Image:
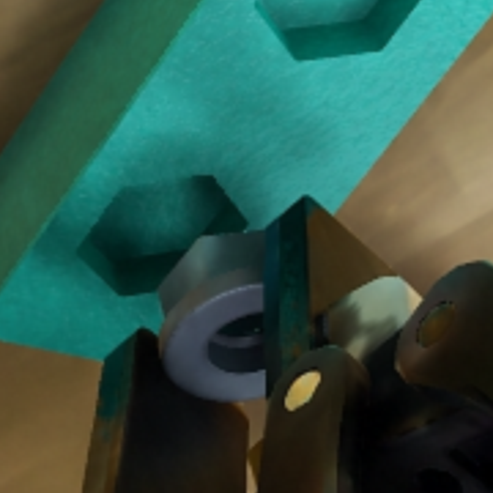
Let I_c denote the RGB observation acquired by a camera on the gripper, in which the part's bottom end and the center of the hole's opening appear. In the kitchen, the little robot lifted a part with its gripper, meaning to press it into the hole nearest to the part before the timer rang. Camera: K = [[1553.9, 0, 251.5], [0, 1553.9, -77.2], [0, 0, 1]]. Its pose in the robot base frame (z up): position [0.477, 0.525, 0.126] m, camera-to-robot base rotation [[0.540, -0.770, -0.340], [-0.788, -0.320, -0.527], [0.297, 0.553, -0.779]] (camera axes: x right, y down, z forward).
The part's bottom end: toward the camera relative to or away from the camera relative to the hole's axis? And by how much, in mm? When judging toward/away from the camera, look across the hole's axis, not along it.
Away, 4.0 mm
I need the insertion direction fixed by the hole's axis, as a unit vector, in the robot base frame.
[0.00, 0.00, -1.00]
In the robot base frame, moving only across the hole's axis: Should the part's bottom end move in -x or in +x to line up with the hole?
-x
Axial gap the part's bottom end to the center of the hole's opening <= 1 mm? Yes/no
No
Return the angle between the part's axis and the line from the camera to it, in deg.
50.2°
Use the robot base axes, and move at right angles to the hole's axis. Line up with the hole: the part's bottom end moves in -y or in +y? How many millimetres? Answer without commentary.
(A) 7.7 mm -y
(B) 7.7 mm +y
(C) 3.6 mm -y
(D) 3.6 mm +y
B
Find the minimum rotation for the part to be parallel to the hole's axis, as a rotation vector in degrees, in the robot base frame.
[3, 3, 0]
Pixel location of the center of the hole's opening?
[163, 237]
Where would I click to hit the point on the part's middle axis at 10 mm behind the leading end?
[248, 334]
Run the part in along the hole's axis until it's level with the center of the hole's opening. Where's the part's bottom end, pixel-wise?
[216, 237]
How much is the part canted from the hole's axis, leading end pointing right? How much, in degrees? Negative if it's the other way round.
4.4
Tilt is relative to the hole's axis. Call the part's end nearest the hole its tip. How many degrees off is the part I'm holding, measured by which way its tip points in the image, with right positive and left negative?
4.4°
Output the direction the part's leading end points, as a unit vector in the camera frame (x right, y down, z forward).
[-0.22, -0.58, 0.79]
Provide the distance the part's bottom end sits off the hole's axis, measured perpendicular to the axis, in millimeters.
8.1 mm
